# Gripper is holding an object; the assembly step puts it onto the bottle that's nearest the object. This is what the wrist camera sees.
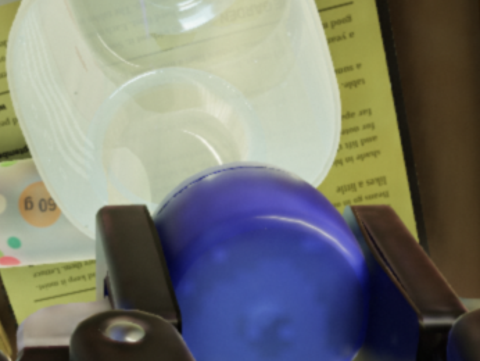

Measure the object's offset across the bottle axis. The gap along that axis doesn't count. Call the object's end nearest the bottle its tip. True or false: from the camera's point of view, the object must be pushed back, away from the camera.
True

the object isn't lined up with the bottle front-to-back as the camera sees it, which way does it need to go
back, away from the camera

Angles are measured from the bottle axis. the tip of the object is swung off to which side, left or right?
left

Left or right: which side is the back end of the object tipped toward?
Right

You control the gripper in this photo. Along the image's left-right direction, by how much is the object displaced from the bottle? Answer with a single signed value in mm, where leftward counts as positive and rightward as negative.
-9.2 mm

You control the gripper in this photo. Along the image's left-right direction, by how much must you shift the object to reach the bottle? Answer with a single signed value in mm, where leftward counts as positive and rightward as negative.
+9.2 mm

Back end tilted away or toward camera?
toward

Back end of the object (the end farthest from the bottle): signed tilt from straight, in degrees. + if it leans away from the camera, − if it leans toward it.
-2°

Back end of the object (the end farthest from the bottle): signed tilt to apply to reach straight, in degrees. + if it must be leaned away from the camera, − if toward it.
2°
